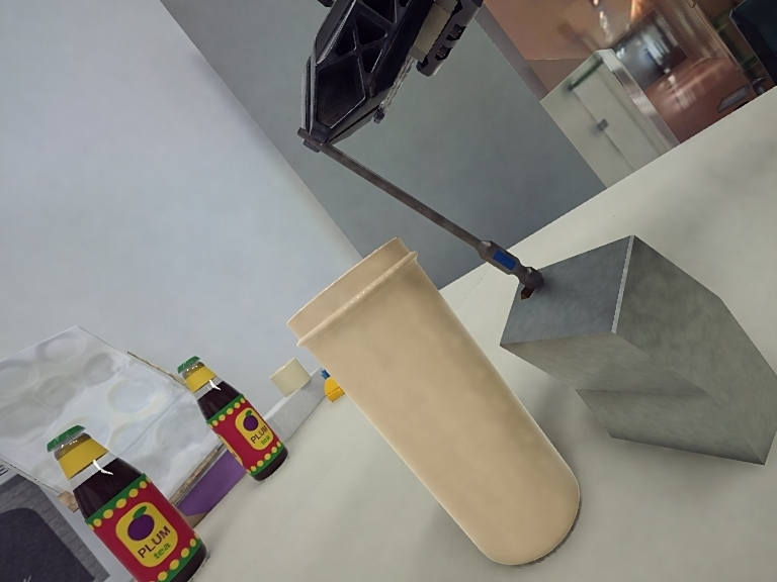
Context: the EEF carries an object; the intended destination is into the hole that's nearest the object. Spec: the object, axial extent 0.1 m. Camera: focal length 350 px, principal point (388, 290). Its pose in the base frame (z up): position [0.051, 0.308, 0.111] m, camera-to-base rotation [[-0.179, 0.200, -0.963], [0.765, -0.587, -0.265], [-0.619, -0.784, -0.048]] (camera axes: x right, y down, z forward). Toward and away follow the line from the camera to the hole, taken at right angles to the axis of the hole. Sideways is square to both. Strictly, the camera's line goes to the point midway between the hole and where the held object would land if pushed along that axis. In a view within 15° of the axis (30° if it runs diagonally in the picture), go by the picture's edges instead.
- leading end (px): (538, 282)
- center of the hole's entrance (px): (527, 291)
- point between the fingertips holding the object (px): (313, 141)
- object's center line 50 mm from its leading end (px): (428, 212)
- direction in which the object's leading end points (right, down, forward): [0.85, 0.48, 0.21]

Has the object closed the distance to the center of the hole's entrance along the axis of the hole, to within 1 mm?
yes
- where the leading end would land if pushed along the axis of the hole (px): (539, 283)
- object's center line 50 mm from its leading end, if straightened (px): (428, 212)

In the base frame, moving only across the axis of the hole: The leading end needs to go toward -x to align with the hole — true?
yes

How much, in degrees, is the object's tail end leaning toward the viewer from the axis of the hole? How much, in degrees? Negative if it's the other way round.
0

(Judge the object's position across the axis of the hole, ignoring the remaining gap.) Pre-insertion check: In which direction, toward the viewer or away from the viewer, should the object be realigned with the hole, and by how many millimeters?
Away from the viewer, 3.3 mm

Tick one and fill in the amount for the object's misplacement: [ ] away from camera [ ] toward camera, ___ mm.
Toward camera, 3.3 mm

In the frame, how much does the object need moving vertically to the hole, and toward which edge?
4.9 mm, toward the bottom edge

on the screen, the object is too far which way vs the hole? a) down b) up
b

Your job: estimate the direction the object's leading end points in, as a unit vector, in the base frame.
[-0.26, 0.32, -0.91]

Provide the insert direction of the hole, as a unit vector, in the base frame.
[-0.26, 0.31, -0.91]
